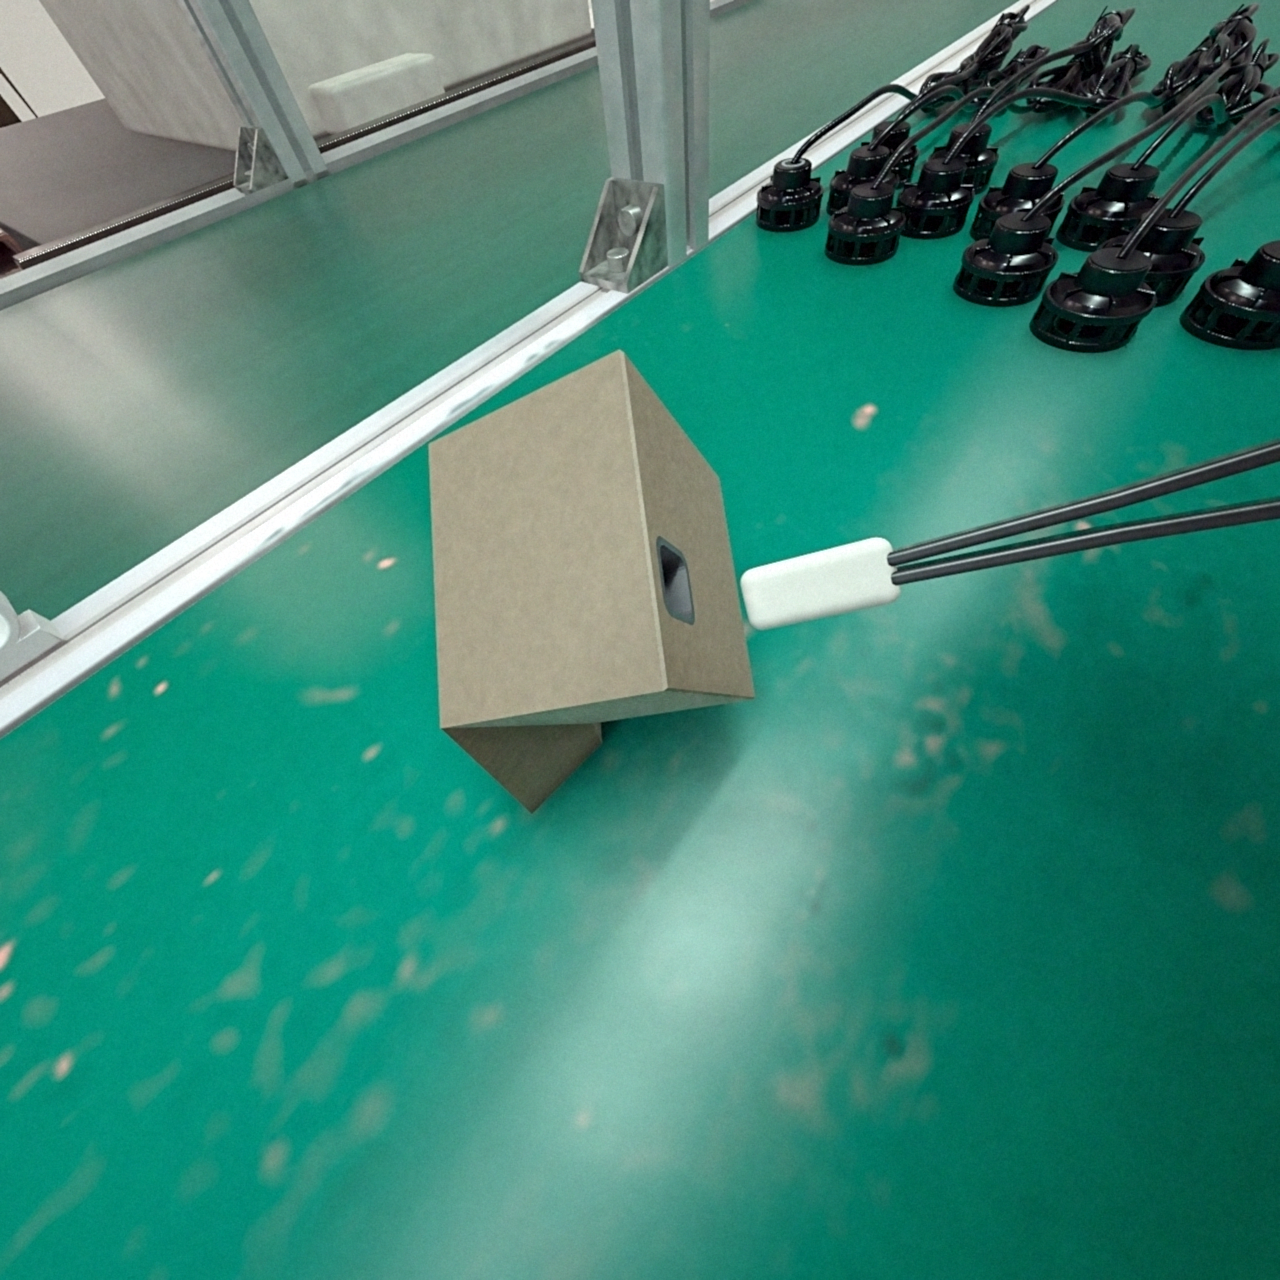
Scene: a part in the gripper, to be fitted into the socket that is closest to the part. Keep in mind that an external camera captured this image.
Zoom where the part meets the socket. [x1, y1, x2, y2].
[590, 330, 1060, 800]
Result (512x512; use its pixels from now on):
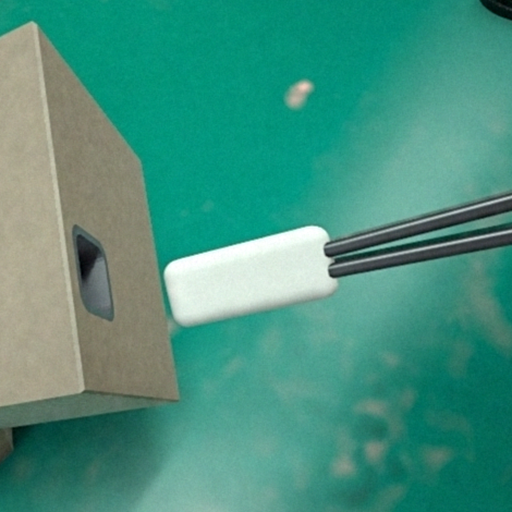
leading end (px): (172, 294)
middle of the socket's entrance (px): (94, 274)
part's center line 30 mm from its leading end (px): (442, 232)
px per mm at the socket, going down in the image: 6.9
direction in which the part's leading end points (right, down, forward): [-0.89, 0.19, 0.41]
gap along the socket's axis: 11.2 mm
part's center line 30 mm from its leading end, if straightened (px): (443, 231)
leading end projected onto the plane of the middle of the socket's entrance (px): (94, 312)

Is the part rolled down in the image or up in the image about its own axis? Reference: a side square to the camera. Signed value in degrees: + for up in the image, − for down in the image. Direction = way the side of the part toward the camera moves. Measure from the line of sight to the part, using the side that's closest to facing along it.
-3.8

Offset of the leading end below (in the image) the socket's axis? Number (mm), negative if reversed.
5.2

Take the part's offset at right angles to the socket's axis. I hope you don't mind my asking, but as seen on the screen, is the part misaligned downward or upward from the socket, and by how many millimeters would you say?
Downward, 5.2 mm

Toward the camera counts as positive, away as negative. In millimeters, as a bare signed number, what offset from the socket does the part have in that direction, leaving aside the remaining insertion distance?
3.9

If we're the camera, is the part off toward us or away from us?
toward us

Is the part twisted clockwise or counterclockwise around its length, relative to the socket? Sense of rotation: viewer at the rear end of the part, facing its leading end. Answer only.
counterclockwise

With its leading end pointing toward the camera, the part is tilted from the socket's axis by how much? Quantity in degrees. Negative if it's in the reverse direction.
0.7
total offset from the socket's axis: 6.5 mm
